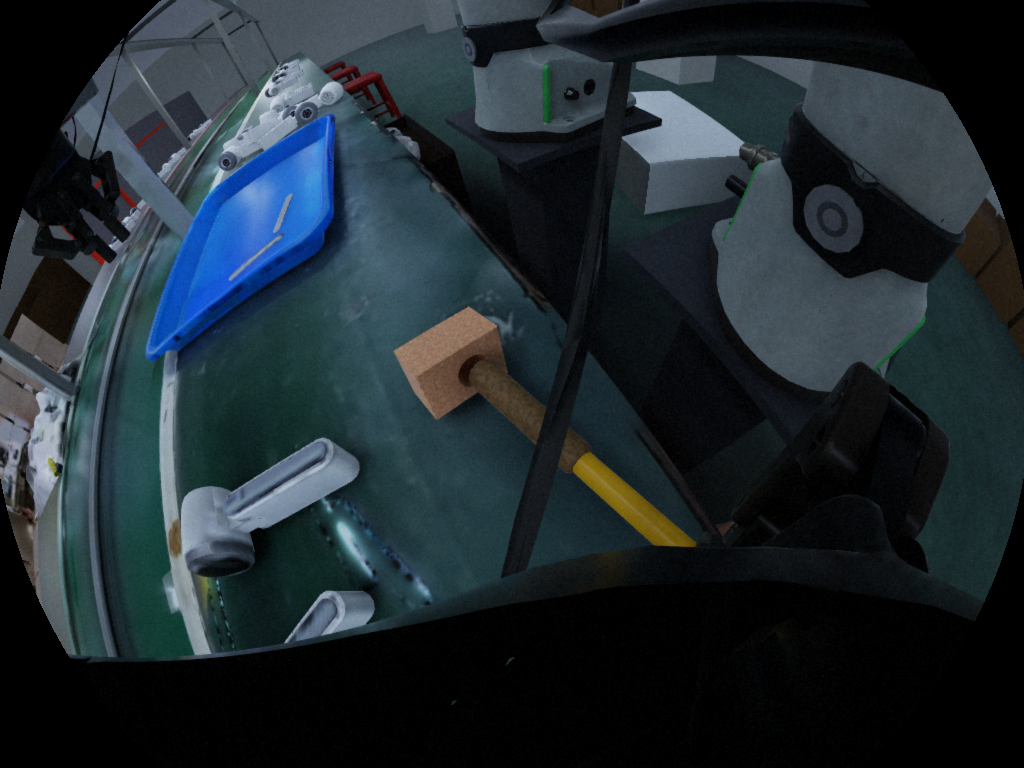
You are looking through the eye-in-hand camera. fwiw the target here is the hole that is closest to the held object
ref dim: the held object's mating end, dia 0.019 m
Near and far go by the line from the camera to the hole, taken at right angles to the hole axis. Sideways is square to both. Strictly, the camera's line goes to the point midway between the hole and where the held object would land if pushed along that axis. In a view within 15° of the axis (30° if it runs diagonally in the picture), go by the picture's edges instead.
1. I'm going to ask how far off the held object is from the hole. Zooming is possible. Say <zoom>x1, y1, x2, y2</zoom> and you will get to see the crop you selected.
<zoom>410, 310, 540, 440</zoom>
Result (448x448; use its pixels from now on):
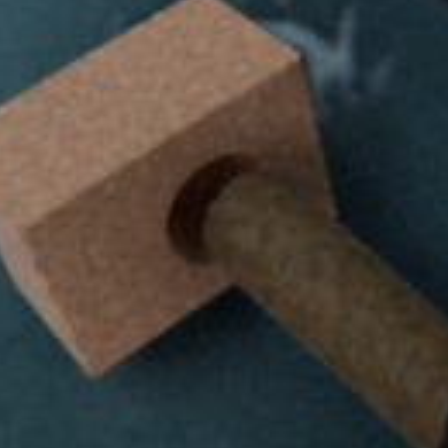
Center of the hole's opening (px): (221, 209)
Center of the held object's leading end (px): (240, 210)
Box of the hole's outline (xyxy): [166, 152, 273, 264]
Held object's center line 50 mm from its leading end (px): (434, 381)
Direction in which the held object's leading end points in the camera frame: [-0.62, -0.52, 0.59]
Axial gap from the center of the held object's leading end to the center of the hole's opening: 3.0 mm
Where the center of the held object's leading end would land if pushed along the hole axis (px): (230, 202)
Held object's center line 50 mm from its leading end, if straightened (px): (432, 378)
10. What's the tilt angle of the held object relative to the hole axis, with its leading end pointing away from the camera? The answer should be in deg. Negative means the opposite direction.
-1
